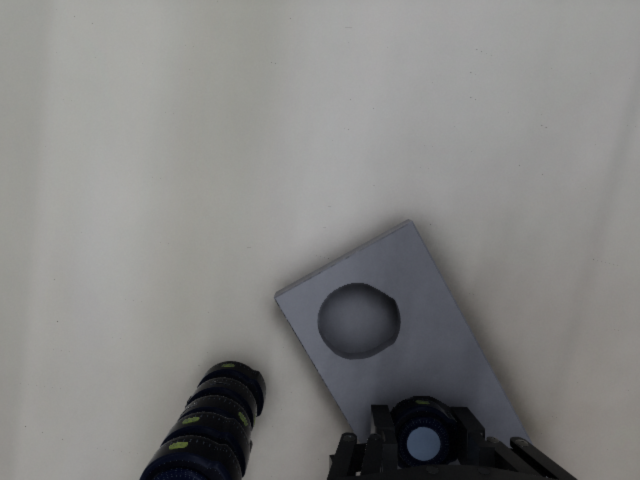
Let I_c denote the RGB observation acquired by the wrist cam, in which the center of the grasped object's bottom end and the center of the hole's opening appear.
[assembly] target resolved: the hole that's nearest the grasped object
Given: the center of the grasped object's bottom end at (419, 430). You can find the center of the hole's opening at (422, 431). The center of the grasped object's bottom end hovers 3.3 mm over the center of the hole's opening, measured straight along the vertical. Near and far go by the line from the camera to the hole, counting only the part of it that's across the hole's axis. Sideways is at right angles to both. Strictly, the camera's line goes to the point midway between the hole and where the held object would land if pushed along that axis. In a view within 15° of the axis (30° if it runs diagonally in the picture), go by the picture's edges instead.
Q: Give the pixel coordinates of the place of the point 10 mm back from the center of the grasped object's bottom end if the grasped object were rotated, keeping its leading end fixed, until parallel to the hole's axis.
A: (424, 444)
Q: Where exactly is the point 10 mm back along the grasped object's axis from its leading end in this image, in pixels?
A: (424, 441)
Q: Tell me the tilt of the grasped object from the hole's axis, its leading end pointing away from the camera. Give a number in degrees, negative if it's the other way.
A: 7
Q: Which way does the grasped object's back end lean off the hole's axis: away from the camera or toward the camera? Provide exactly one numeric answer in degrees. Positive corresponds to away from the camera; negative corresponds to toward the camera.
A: -7
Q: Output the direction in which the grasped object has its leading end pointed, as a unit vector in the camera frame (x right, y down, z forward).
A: [0.02, 0.00, 1.00]
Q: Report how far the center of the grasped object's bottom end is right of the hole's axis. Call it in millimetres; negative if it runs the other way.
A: -0.9
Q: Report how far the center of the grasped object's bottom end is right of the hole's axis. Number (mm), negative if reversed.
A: -0.9
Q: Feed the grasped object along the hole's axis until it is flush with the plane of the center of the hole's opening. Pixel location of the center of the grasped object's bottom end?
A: (417, 426)
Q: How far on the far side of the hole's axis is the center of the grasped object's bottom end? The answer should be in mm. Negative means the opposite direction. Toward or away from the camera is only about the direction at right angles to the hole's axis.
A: -3.2
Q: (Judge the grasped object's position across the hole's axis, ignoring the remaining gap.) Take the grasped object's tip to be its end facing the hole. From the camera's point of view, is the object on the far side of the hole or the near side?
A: The near side
